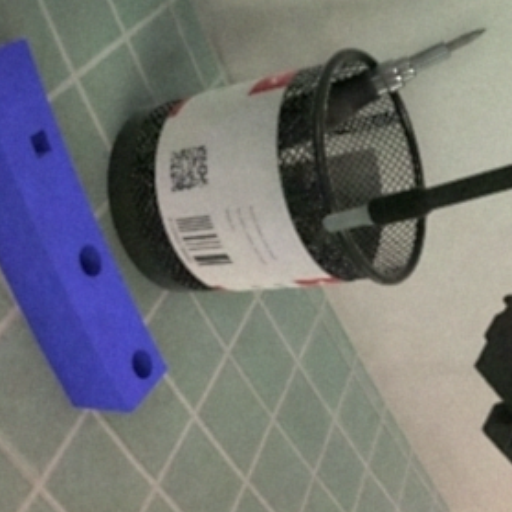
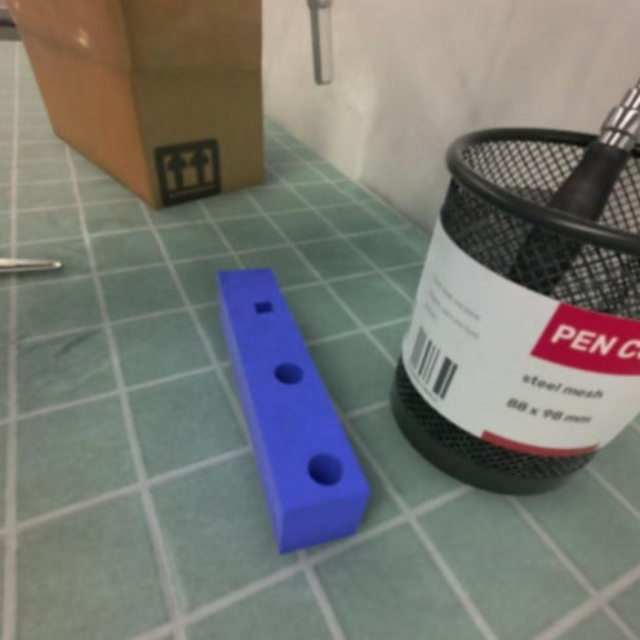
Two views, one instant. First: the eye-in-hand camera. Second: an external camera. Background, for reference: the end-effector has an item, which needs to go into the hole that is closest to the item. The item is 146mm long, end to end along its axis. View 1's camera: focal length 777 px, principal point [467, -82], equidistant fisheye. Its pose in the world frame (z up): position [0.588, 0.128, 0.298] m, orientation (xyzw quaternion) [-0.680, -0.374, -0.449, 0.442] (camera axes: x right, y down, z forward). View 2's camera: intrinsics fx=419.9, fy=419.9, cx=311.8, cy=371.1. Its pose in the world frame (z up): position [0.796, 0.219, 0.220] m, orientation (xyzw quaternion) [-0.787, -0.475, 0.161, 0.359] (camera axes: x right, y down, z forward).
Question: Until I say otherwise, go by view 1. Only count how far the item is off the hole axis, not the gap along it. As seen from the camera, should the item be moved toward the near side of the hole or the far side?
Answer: near
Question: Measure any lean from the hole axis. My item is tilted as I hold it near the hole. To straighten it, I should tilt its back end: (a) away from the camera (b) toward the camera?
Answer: a
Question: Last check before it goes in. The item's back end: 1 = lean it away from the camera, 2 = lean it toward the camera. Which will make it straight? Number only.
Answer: 1
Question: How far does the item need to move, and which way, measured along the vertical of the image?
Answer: 4 mm toward the bottom
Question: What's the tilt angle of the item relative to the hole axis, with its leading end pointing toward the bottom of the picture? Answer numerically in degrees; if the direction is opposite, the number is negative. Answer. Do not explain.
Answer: 5
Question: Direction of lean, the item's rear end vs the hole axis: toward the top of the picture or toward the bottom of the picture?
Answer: up
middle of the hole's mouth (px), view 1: [90, 260]
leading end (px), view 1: [326, 224]
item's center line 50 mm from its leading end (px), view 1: [492, 179]
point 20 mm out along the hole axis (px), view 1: [137, 258]
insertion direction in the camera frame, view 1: [-0.94, 0.27, 0.21]
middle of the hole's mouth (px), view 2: [289, 373]
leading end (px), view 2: [324, 84]
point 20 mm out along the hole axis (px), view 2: [292, 328]
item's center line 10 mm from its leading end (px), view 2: [321, 24]
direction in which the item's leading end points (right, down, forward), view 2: [0.07, 0.79, 0.61]
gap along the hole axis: 85 mm
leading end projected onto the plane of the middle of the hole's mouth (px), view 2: [298, 367]
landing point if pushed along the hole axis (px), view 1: [94, 247]
